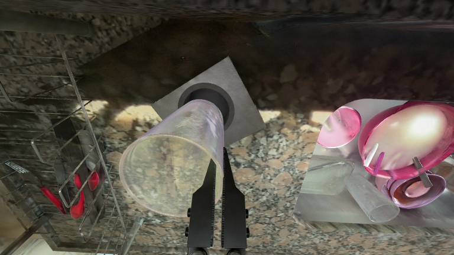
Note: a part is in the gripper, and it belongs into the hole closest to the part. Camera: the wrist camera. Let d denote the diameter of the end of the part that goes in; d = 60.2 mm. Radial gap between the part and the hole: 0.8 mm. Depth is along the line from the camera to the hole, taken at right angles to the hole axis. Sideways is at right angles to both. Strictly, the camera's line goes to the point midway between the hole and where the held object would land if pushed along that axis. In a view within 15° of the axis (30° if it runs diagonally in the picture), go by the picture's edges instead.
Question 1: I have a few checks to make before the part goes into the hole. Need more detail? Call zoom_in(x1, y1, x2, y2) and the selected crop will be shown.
zoom_in(100, 70, 270, 240)
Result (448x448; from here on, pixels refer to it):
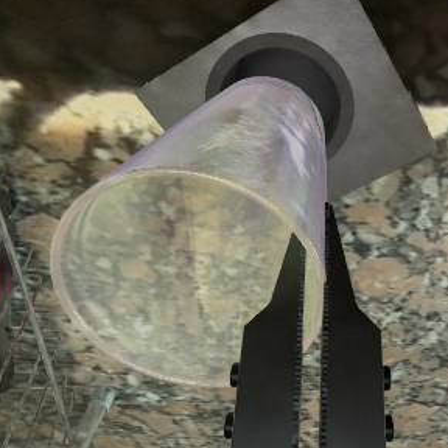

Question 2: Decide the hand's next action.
Shift the part 1 mm right and 8 mm closer to the camera. Then push it straight in.
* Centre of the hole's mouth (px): (279, 108)
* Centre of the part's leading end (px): (267, 131)
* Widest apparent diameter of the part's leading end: 114 px
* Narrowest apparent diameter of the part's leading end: 103 px
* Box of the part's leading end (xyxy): [211, 76, 323, 181]
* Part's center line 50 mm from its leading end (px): (244, 179)
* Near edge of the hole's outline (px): (302, 53)
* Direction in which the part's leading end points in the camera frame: [0.03, -0.40, 0.91]
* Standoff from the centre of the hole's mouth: 14 mm
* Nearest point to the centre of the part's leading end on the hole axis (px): (275, 118)
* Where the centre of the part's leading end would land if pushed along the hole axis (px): (272, 120)
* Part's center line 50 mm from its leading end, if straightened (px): (246, 182)
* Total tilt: 2 degrees
